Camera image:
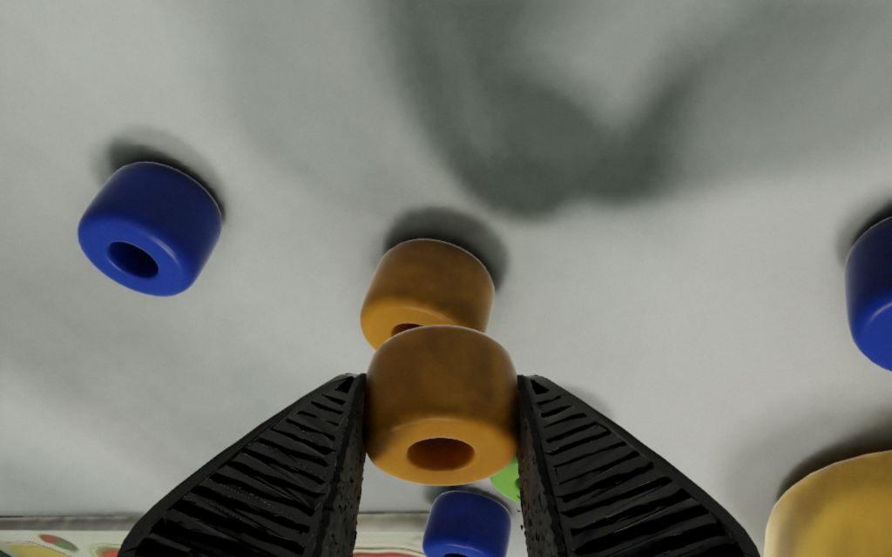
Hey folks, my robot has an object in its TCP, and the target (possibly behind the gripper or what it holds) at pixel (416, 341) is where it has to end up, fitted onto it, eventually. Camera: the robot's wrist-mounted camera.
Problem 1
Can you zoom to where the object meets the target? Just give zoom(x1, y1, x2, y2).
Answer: zoom(350, 90, 750, 490)
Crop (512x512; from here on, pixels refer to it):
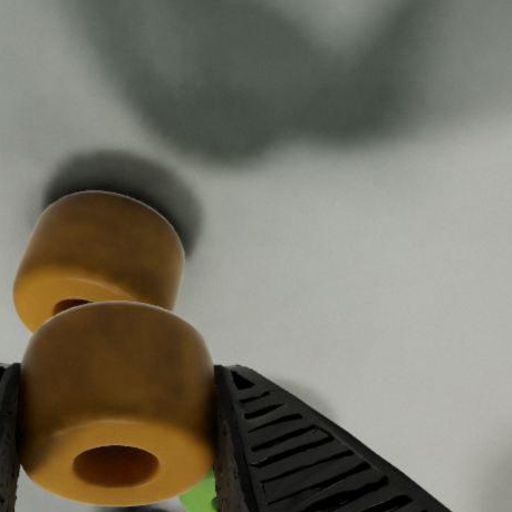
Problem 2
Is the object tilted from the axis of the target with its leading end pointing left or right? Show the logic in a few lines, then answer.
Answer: Leading end at [117, 349]
10 mm back along its center line: [117, 409]
If it were straight, that would be at [100, 407]
The difference has a component of 16.3 px right
At about 7.13 px/mm, that's 16.3 / 7.13 = 2.3 mm
Its back end leans asin(2.3 / 10) = 13° that way, so its leading end points left
So: left
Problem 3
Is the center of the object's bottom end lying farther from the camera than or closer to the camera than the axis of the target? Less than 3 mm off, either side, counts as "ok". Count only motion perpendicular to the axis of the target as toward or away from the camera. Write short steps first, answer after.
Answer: Leading end at [117, 349], target at [85, 321]
Gap along the axis ≈ 15.4 mm
Pushed straight on, it lands at [141, 270]
Its miss has a component of 66.2 px closer to the camera
Scale that way ≈ 3.58 px/mm
Offset = 66.2 / 3.58 = 18.5 mm
So: closer
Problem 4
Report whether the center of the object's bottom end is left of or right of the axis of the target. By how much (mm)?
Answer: right, 6.1 mm
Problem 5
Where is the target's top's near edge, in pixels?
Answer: [98, 278]
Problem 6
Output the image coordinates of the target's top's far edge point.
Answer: [74, 360]
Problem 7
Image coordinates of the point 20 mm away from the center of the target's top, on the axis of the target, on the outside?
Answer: [52, 422]
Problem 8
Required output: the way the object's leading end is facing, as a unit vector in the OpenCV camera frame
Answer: [0.01, -0.77, 0.64]
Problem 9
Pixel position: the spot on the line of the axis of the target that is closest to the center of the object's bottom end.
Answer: [60, 397]
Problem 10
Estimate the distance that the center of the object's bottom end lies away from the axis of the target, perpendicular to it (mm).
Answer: 19.5 mm
